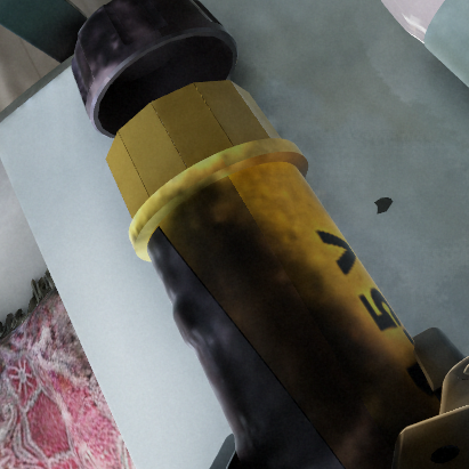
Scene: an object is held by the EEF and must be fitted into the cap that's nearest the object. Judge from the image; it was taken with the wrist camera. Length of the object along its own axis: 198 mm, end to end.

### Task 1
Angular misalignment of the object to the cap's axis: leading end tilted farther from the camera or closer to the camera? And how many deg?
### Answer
Farther, 4.0°
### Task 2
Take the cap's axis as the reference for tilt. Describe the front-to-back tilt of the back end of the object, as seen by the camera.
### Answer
Leaning toward the camera
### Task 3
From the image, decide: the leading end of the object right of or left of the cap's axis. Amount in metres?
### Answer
Left, 0.004 m
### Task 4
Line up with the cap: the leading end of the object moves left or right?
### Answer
Right
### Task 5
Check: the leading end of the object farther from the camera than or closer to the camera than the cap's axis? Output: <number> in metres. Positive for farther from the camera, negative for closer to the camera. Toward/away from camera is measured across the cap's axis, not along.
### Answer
-0.006
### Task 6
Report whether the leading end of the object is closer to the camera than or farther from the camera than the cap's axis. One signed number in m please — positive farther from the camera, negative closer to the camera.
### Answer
-0.006
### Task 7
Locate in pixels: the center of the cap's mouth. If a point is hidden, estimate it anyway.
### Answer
(167,90)
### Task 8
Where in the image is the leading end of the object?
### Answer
(180,135)
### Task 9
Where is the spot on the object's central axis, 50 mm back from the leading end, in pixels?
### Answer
(273,299)
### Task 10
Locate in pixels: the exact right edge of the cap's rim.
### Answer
(232,51)
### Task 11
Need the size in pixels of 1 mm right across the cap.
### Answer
3.2
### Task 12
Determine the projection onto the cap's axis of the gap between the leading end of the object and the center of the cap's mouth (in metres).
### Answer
0.018 m
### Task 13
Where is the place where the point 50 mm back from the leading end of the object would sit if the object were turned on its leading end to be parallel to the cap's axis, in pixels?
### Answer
(276,300)
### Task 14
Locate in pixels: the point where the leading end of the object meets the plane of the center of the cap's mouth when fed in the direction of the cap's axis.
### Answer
(152,89)
